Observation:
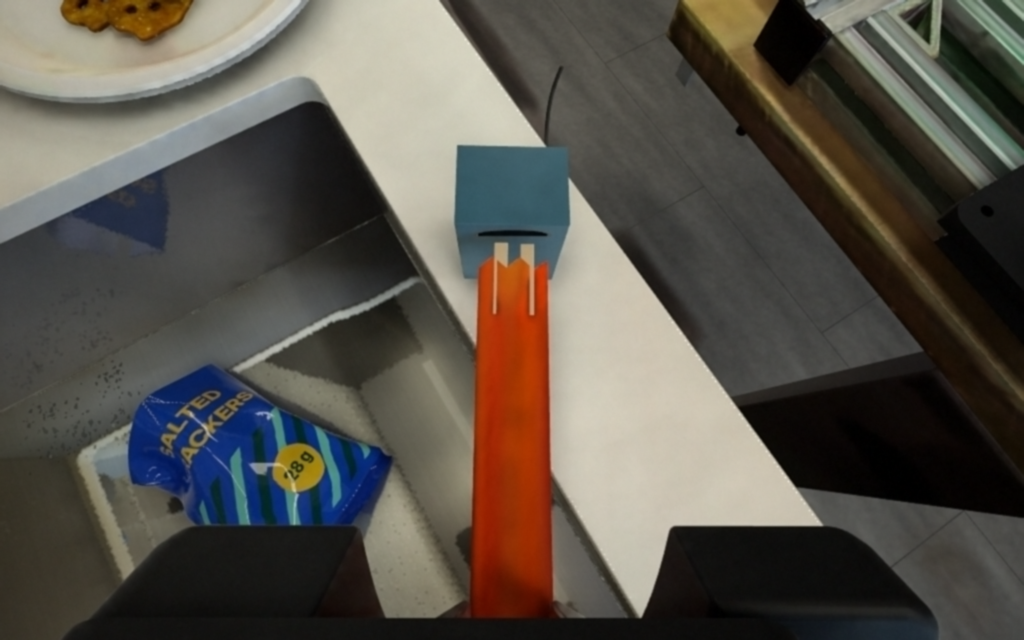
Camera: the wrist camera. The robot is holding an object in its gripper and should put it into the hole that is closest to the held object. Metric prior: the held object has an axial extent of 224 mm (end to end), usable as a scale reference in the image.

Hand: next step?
Shift the object 0.001 m left and 0.002 m away from the camera. Then push it straight in.
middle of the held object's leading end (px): (514, 244)
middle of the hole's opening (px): (512, 233)
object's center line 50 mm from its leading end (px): (513, 376)
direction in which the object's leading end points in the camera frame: [0.01, -0.96, 0.27]
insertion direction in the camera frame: [0.00, -0.96, 0.27]
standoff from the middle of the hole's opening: 0.005 m
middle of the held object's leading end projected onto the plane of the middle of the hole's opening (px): (514, 231)
